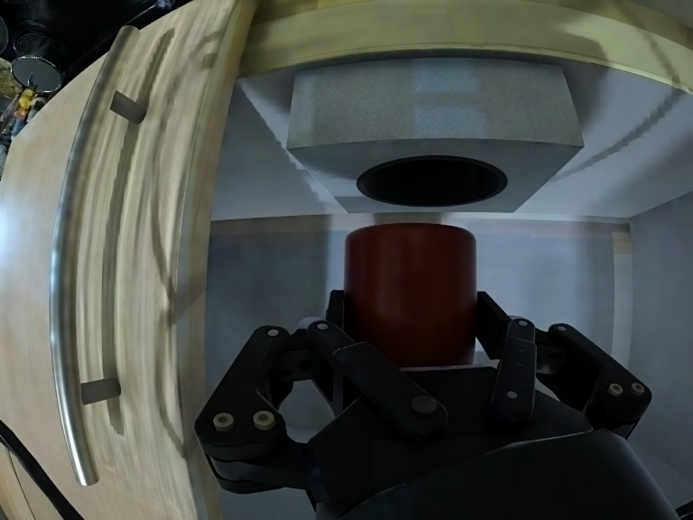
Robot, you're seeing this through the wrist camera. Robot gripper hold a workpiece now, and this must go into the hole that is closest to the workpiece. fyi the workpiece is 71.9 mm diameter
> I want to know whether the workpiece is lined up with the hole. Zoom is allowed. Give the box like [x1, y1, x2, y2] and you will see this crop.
[280, 80, 630, 430]
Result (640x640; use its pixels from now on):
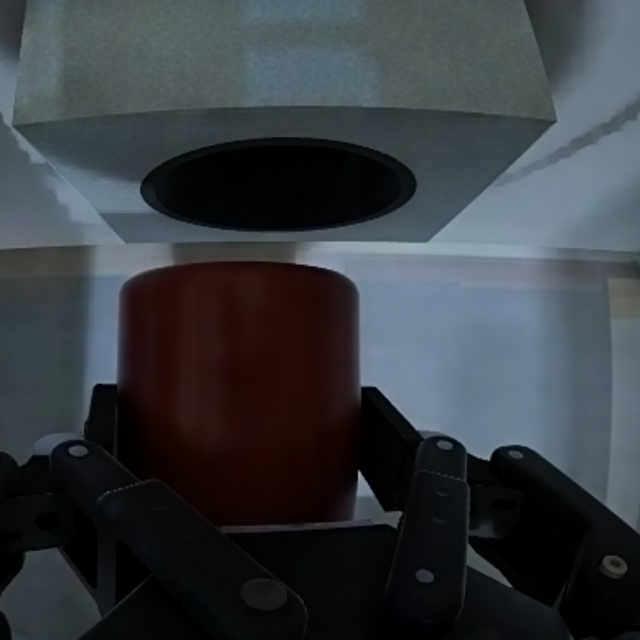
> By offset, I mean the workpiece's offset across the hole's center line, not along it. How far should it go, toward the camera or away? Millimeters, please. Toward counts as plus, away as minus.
+7 mm
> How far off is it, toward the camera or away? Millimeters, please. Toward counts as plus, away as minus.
-7 mm
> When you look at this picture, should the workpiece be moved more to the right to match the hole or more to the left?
right
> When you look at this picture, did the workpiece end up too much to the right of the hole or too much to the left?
left
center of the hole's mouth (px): (278, 195)
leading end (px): (238, 283)
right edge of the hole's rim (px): (399, 196)
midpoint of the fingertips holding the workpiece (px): (234, 405)
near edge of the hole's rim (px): (282, 144)
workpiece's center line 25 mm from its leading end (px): (238, 367)
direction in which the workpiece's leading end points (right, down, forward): [0.02, -1.00, 0.09]
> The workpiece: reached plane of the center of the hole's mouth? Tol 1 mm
no
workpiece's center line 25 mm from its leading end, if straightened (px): (238, 367)
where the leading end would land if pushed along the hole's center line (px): (237, 203)
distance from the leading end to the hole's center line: 14 mm
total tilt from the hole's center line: 0°
